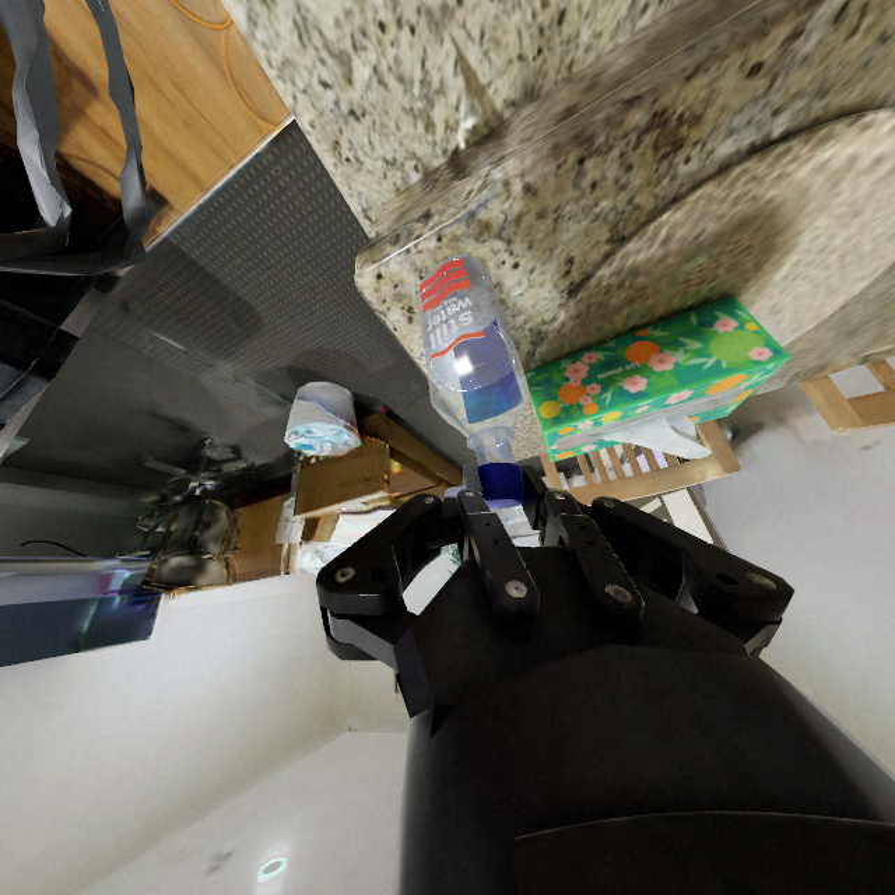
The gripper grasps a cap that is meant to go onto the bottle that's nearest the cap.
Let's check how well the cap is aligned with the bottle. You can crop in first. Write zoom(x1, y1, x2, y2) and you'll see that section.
zoom(440, 380, 580, 520)
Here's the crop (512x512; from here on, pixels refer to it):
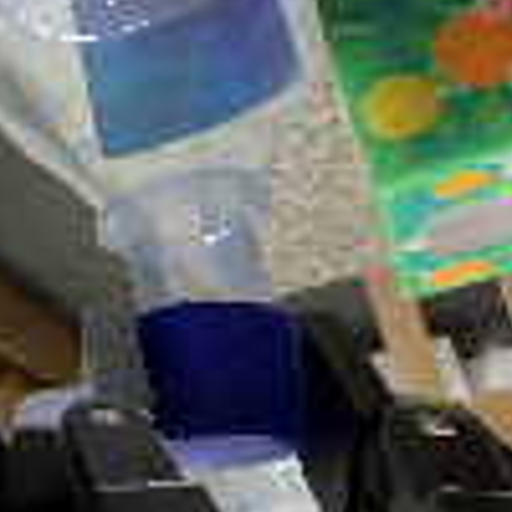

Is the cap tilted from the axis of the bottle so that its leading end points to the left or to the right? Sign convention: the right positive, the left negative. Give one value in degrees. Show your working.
Leading end at (208, 332)
20 mm back along its center line: (215, 450)
If it were straight, that would be at (236, 448)
The difference has a component of 20.2 px to the left
At about 6.34 px/mm, that's 20.2 / 6.34 = 3.2 mm
Its tail end leans asin(3.2 / 20) = 9° that way, so its leading end points to the right
So: 9

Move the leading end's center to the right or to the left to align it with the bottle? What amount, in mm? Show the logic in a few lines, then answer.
Leading end at (208, 332), bottle at (208, 313)
Gap along the axis ≈ 4.5 mm
Pushed straight on, it lands at (202, 308)
Its miss has a component of 4.1 px to the left
Scale that way ≈ 5.9 px/mm
Offset = 4.1 / 5.9 = 0.7 mm
So: right, 0.7 mm

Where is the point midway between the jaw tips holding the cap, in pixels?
(202, 367)

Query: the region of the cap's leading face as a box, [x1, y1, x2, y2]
[121, 299, 298, 360]

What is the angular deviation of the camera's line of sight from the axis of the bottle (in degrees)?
70°

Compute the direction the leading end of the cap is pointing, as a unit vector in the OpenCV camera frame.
[0.02, -0.90, 0.43]

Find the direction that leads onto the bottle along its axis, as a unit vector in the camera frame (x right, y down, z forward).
[-0.14, -0.89, 0.44]

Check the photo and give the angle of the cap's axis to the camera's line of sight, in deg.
70°

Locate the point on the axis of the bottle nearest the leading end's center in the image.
(214, 337)
